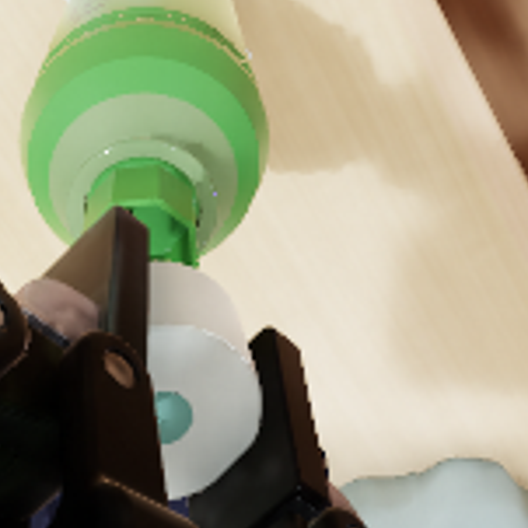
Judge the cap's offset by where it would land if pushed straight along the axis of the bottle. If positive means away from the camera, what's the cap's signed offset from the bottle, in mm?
-2 mm
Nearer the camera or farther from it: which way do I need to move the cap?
Farther from it.
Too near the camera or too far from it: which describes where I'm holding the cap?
Too near the camera.
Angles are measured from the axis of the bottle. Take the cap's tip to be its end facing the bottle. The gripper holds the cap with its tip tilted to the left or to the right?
The tip is tilted to the left.
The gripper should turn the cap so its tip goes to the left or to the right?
So the tip goes to the right.
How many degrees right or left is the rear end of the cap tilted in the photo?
5° right.
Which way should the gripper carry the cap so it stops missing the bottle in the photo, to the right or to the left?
It should carry it to the left.
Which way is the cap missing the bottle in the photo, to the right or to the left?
It's missing it to the right.
